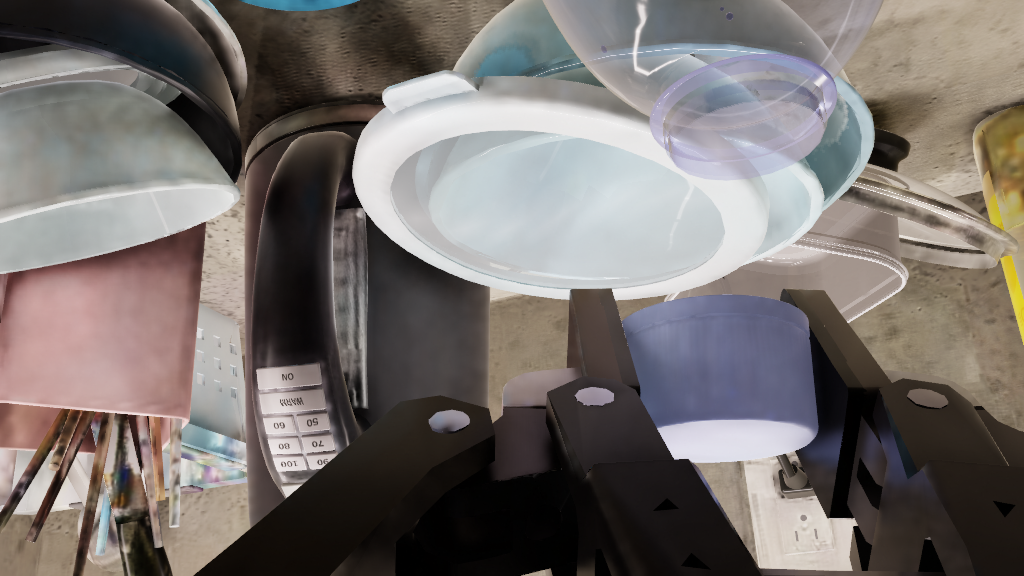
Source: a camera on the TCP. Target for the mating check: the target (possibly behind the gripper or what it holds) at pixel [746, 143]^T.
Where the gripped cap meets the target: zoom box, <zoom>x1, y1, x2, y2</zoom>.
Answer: <zoom>450, 0, 990, 540</zoom>
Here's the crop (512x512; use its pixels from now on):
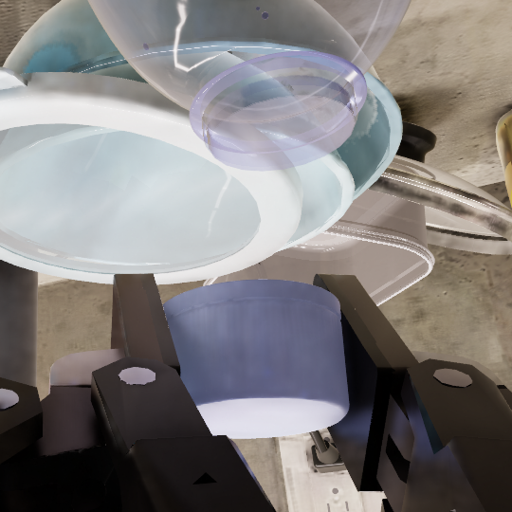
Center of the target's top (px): (280, 136)
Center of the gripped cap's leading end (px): (246, 311)
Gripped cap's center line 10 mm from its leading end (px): (251, 369)
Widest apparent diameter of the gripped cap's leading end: 183 px
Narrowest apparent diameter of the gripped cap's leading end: 60 px
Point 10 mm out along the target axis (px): (289, 186)
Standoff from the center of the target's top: 29.7 mm
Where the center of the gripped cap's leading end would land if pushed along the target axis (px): (225, 158)
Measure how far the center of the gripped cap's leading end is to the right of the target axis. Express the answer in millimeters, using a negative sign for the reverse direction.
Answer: -10.0
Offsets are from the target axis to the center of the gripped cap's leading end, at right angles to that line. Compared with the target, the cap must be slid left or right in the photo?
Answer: Right
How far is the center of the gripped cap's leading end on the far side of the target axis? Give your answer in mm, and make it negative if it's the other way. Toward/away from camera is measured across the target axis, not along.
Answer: 4.4
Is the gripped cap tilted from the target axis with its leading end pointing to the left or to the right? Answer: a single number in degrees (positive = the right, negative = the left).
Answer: 3
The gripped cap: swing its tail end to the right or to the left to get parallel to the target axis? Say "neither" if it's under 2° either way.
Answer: Right
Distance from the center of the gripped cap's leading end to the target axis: 10.9 mm
